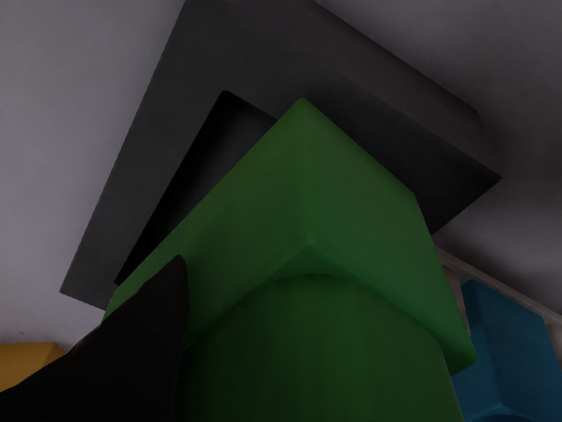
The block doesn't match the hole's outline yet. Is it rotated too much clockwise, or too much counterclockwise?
It's rotated too much clockwise.
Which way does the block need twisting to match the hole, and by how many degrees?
Counterclockwise, 11°
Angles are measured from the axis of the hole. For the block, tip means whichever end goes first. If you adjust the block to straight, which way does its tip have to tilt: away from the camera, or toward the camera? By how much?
Toward the camera, 8 degrees
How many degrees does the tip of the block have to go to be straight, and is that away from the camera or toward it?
8°, toward the camera
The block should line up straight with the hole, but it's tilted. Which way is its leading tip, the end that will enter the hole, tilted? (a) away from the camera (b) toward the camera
a
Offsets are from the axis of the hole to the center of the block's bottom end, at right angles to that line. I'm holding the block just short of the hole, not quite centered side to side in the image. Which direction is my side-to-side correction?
Leftward.
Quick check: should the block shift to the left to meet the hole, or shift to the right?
It should shift to the left.
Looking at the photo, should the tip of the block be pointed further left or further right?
It should be pointed further right.
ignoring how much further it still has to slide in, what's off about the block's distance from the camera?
it's too close
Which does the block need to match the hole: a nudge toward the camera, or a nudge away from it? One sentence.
It needs a nudge away from the camera.
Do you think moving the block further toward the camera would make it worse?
Yes
